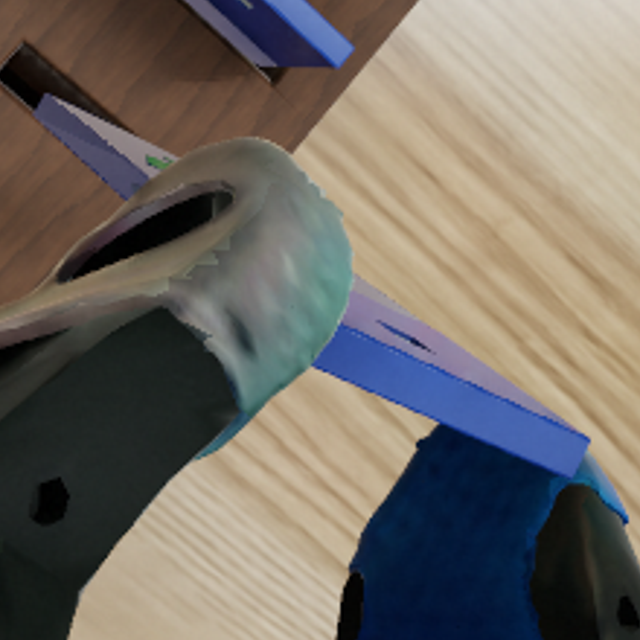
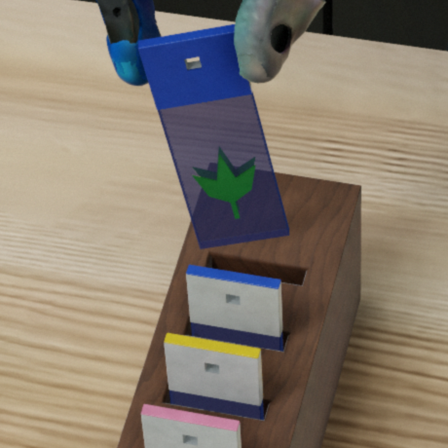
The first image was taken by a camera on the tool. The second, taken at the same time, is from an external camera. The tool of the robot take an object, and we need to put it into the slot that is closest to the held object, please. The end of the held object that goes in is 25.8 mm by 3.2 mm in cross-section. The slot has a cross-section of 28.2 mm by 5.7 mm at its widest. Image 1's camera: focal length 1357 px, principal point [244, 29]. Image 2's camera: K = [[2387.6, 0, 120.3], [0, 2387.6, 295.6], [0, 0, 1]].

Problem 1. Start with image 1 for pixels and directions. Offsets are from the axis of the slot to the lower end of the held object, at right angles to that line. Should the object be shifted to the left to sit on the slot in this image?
Yes

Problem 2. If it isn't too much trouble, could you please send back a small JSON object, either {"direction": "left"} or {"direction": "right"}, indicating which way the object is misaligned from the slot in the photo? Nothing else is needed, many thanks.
{"direction": "right"}

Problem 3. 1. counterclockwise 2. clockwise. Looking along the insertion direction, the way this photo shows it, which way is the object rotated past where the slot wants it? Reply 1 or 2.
1

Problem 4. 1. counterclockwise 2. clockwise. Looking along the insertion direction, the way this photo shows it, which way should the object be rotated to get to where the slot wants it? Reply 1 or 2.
2

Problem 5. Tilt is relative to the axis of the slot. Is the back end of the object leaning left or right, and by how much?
Right, 6°

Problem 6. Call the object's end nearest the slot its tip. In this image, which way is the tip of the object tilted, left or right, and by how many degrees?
Left, 6 degrees

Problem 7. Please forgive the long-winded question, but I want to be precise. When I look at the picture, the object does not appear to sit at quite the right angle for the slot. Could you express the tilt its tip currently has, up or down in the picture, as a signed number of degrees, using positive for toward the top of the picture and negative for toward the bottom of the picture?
+10°

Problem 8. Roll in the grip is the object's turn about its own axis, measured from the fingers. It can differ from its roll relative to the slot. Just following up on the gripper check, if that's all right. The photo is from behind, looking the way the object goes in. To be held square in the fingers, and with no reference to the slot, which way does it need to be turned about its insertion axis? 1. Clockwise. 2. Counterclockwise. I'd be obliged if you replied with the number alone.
1

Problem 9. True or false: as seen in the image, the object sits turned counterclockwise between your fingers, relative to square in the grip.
True

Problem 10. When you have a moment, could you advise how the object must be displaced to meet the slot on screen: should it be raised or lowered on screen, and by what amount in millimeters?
Raised, 1 mm

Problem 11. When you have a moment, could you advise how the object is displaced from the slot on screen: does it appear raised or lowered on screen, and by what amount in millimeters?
Lowered, 1 mm

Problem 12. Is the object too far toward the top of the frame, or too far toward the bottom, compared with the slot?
Too far toward the bottom
